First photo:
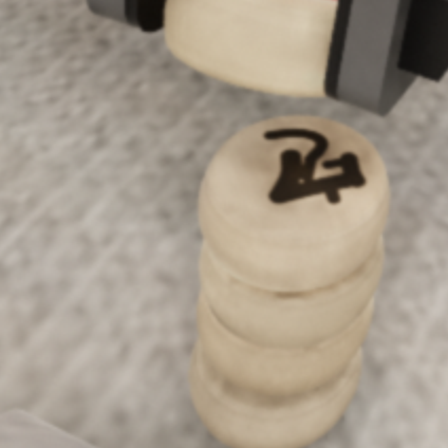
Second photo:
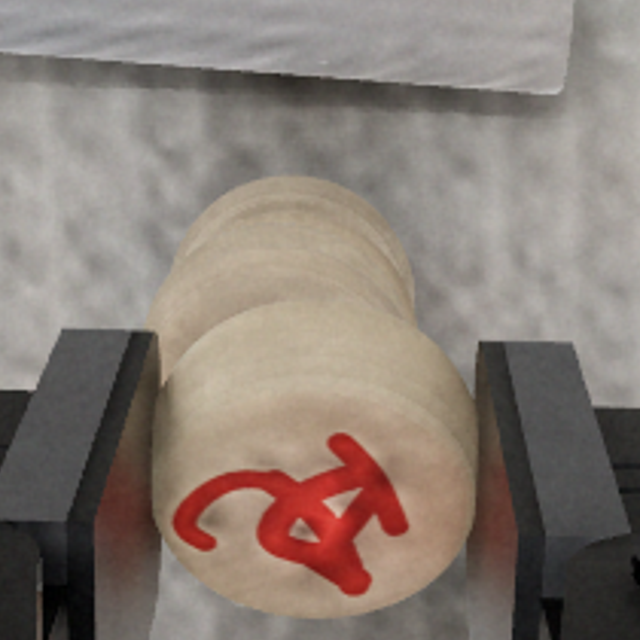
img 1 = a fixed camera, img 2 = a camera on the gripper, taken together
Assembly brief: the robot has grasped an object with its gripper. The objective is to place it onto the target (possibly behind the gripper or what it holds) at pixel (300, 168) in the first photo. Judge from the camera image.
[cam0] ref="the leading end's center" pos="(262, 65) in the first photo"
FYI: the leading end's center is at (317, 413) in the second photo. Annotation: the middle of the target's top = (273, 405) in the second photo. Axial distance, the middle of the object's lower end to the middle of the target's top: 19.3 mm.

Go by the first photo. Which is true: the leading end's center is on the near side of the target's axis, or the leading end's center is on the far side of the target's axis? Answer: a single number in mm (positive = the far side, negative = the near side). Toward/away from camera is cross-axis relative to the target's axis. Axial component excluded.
-2.5
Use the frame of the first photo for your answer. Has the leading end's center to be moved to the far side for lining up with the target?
Yes
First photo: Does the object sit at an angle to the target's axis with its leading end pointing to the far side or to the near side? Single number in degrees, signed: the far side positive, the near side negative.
-23
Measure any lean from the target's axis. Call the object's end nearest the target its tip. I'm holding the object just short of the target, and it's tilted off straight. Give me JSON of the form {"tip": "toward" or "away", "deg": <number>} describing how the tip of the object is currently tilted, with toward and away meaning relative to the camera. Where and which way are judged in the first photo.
{"tip": "toward", "deg": 23}
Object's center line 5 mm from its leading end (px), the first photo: (273, 26)
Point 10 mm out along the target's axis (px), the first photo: (306, 112)
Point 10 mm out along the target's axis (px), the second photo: (266, 438)
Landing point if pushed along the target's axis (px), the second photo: (324, 351)
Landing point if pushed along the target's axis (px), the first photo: (252, 181)
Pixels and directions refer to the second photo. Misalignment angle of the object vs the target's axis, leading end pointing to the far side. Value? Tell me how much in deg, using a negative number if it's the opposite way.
-24
